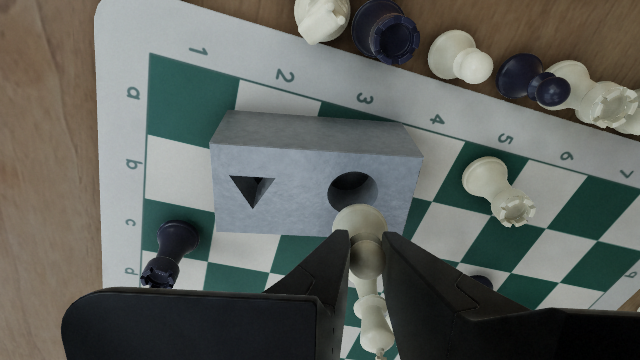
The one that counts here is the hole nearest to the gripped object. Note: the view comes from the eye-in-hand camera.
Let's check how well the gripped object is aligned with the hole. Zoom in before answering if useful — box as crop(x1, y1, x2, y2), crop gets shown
crop(240, 100, 480, 340)
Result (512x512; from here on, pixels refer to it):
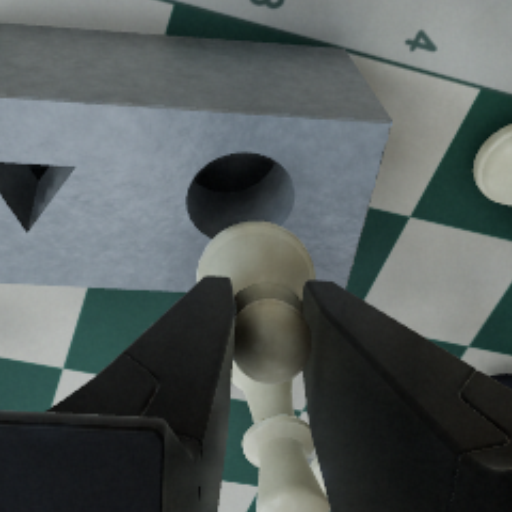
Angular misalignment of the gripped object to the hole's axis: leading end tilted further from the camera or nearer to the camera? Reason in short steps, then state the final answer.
If it were straight, the gripped object would be seen about 40° from end-on
It's seen about 21° from end-on
Its back end leans 40 - 21 = 19° nearer to the camera, so its leading end points further from the camera
So: further
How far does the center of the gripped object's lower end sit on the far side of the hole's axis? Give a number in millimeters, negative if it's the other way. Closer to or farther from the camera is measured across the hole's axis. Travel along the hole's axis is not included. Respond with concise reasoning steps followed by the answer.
Leading end at (254, 275), hole at (240, 199)
Gap along the axis ≈ 18.7 mm
Pushed straight in, it lands at (241, 215)
Its miss has a component of 15.3 px further from the camera
Scale that way ≈ 4.18 px/mm
Offset = 15.3 / 4.18 = 3.7 mm
So: 3.7
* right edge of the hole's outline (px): (294, 188)
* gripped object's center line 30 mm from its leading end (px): (272, 351)
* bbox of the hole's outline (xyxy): [186, 152, 294, 244]
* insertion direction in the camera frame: [-0.04, -0.51, 0.86]
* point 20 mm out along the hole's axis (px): (254, 263)
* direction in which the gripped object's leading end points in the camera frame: [0.03, -0.21, 0.98]
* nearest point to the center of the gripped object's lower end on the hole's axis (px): (253, 258)
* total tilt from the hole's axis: 19°
